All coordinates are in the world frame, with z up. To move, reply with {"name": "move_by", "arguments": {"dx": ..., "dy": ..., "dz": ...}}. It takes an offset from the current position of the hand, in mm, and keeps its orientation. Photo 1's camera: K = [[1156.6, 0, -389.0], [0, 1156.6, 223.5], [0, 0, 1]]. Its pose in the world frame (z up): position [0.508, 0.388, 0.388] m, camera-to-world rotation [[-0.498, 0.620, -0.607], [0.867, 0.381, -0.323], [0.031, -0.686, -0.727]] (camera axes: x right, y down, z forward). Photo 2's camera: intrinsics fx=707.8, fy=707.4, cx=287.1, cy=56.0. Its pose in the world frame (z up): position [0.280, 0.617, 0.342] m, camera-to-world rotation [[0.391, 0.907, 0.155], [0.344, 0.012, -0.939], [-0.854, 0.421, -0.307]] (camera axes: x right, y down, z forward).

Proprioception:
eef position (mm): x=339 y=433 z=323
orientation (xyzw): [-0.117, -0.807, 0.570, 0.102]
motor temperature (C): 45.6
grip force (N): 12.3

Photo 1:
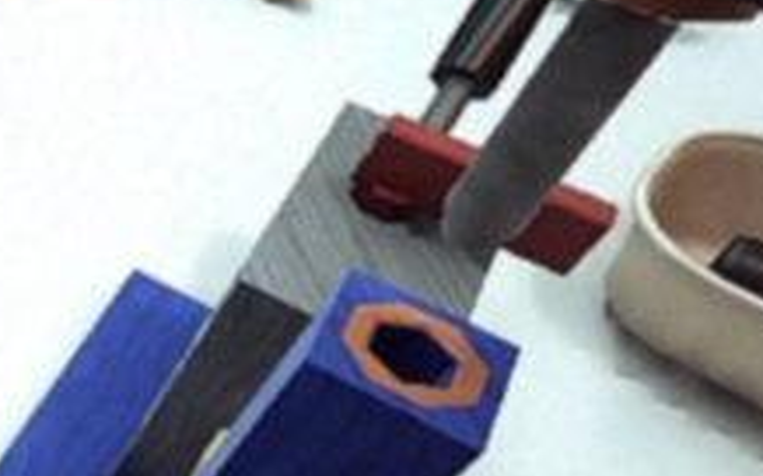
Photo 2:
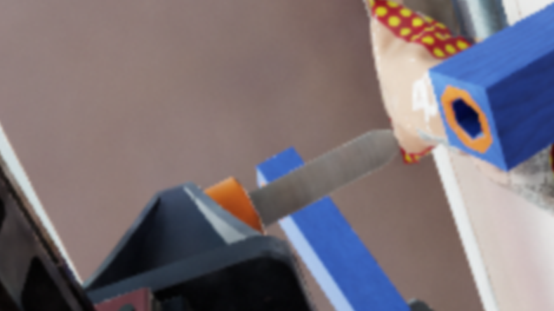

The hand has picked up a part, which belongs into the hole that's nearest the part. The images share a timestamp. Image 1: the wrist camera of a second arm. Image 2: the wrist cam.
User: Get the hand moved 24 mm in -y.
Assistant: {"name": "move_by", "arguments": {"dx": 0, "dy": -24, "dz": 0}}
